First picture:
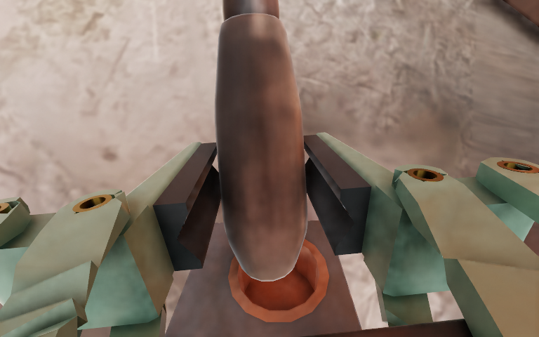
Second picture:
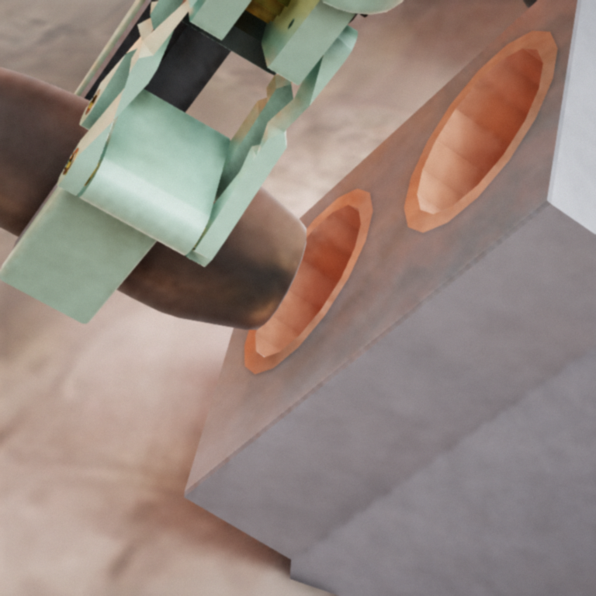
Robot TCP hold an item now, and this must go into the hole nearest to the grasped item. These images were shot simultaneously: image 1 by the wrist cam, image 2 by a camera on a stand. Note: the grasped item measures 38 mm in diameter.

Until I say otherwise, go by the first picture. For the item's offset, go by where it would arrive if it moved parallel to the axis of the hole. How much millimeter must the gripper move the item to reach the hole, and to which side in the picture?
5 mm to the right
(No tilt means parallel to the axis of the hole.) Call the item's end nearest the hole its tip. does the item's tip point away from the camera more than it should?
no
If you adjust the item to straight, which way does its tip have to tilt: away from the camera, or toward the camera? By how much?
Away from the camera, 9 degrees
